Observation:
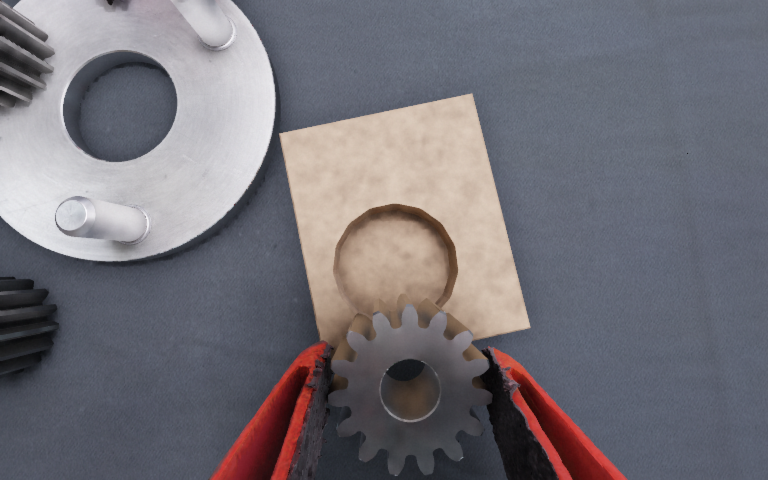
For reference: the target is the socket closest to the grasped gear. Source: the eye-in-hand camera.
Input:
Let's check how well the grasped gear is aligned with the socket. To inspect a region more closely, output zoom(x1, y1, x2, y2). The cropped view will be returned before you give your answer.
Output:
zoom(200, 50, 630, 480)
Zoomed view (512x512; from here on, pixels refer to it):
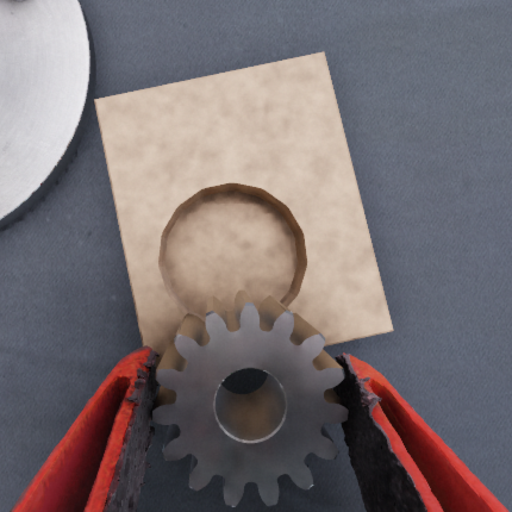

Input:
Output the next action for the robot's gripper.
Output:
Shift the grasped gear 2 mm left and 31 mm up in the image. Then slide it straight in.
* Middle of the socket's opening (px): (232, 256)
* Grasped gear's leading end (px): (242, 366)
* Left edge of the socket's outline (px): (158, 256)
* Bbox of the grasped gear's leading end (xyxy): [167, 290, 317, 443]
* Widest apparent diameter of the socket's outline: 149 px
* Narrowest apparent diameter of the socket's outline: 147 px
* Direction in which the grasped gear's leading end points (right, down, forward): [-0.01, 0.06, 1.00]
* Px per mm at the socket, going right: 3.4
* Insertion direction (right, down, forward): [0.00, 0.08, 1.00]
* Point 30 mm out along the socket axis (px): (238, 257)

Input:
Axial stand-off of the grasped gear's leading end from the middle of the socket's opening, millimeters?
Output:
Unclear when looking along the axis: roughly 0 to 6 mm. A side view would help.
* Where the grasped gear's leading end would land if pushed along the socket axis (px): (241, 363)
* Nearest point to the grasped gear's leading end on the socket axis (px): (233, 256)
